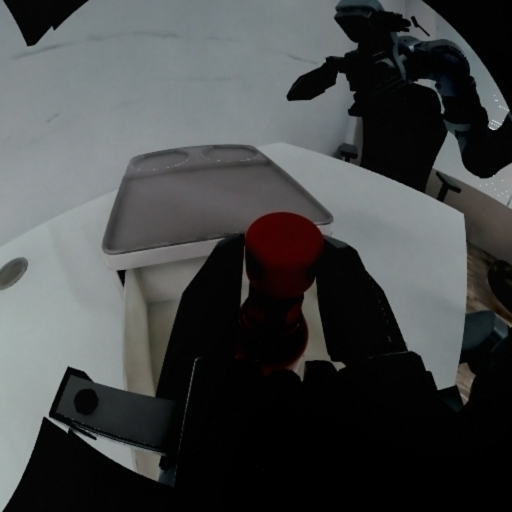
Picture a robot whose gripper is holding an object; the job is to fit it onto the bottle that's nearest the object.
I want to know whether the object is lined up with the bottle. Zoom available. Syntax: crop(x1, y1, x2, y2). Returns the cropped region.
crop(230, 190, 370, 330)
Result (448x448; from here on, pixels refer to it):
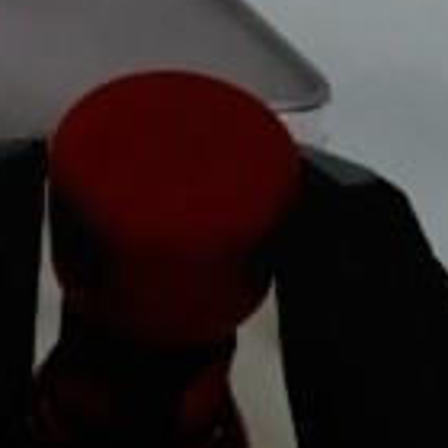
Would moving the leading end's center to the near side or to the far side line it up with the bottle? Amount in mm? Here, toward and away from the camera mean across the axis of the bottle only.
Near side, 6.1 mm
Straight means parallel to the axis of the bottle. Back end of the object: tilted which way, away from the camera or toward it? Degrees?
Toward the camera, 11°
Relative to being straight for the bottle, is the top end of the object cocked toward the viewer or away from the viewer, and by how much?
Toward the viewer, 11°
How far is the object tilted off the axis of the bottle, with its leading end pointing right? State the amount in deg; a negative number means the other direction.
+1
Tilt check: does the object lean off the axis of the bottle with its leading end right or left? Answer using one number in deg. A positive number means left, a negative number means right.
-1
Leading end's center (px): [163, 250]
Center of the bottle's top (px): [149, 311]
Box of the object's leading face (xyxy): [50, 168, 274, 348]
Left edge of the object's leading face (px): [53, 233]
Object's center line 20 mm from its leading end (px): [178, 145]
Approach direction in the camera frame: [-0.06, 0.77, 0.63]
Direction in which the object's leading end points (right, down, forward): [-0.01, 0.65, 0.76]
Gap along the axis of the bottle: 5.7 mm
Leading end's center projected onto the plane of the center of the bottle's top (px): [158, 280]
